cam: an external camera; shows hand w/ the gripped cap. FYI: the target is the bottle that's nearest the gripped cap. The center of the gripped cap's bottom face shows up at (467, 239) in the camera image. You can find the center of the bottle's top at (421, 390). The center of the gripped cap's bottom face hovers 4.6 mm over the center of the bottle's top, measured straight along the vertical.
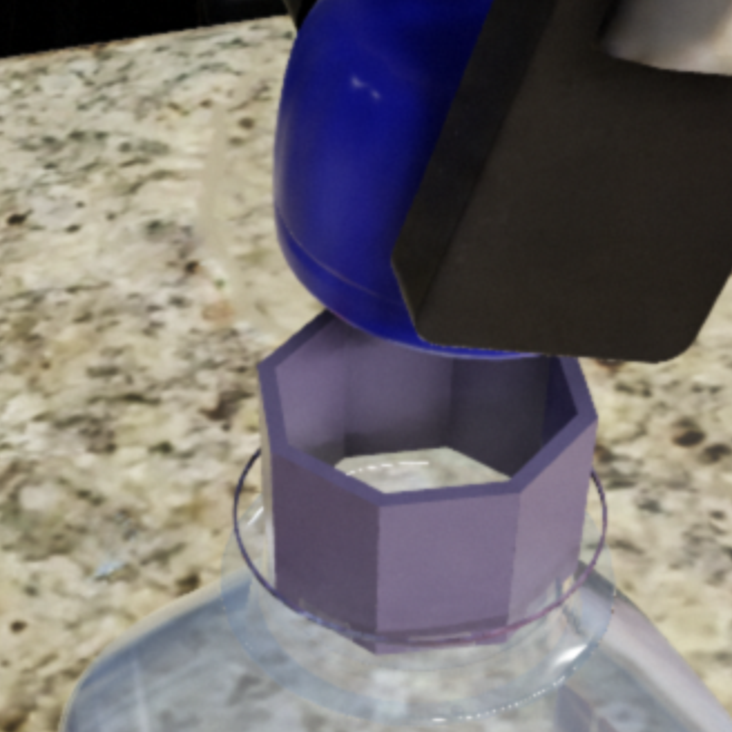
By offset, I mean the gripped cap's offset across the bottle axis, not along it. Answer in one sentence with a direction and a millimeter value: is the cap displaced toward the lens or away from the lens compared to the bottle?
It is displaced 13.2 mm away from the lens.

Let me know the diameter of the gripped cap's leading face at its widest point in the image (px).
393 px

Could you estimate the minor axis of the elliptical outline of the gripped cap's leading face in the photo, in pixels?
238 px

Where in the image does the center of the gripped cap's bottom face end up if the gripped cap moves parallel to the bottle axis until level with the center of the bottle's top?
(464, 285)
